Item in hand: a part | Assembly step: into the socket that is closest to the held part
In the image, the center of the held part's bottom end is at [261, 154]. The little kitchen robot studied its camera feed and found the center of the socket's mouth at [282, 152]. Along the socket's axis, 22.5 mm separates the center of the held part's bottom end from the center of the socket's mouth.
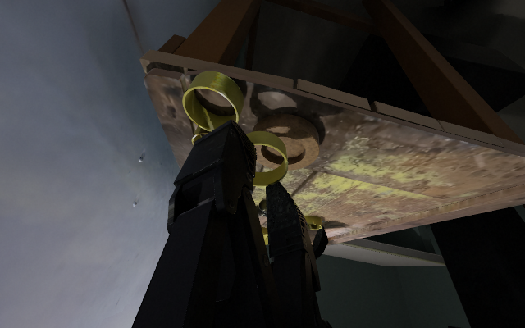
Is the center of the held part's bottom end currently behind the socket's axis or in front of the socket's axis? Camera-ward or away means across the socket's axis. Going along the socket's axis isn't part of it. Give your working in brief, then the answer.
Leading end at [261, 154], socket at [282, 152]
Gap along the axis ≈ 22.5 mm
Pushed straight in, it lands at [264, 137]
Its miss has a component of 12.8 px toward the viewer
Scale that way ≈ 0.58 px/mm
Offset = 12.8 / 0.58 = 22.1 mm
=> in front
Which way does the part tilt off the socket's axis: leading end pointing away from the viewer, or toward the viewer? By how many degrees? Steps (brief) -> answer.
If it were straight, the part would be seen about 54° from end-on
It's seen about 37° from end-on
Its back end leans 54 - 37 = 17° toward the viewer, so its leading end points away from the viewer
=> 17° away
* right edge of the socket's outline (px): [305, 155]
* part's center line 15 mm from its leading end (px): [260, 163]
